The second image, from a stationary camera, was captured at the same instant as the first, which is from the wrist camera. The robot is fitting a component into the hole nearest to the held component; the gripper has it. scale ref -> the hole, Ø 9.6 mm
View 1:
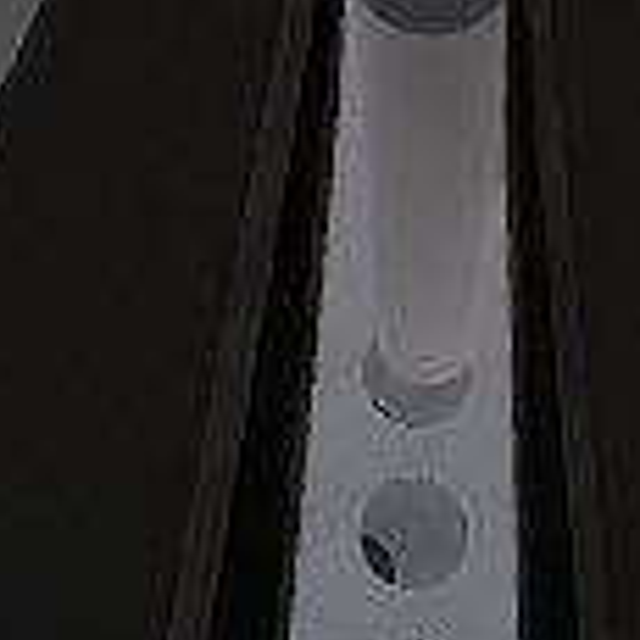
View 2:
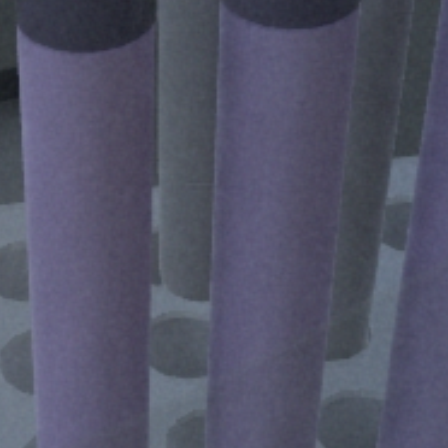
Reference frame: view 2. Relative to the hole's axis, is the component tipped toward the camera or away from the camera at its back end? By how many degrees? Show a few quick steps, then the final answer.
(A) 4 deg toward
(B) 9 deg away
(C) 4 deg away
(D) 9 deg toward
Lower end at (204, 283)
20 mm back along its center line: (206, 94)
If it were straight, that would be at (211, 112)
The difference has a component of 20.1 px away from the camera
At about 6.54 px/mm, that's 20.1 / 6.54 = 3.1 mm
Its back end leans asin(3.1 / 20) = 9° that way, so its lower end points toward the camera
So: B

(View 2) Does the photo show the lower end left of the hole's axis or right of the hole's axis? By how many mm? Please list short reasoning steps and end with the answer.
Lower end at (204, 283), hole at (186, 343)
Gap along the axis ≈ 7.4 mm
Pushed straight in, it lands at (201, 340)
Its miss has a component of 15.2 px right
Scale that way ≈ 10.27 px/mm
Offset = 15.2 / 10.27 = 1.5 mm
So: right, 1.5 mm

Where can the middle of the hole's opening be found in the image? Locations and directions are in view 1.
(416, 372)

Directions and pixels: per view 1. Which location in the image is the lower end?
(427, 338)

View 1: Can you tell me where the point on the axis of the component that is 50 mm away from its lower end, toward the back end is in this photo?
(429, 192)

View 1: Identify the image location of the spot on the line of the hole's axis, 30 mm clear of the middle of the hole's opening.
(476, 306)

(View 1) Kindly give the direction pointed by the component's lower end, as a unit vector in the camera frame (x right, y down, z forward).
[-0.03, 0.37, 0.93]

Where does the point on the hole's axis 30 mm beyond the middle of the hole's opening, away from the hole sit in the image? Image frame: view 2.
(195, 92)

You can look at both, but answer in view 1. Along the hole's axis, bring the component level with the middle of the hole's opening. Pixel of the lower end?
(414, 354)
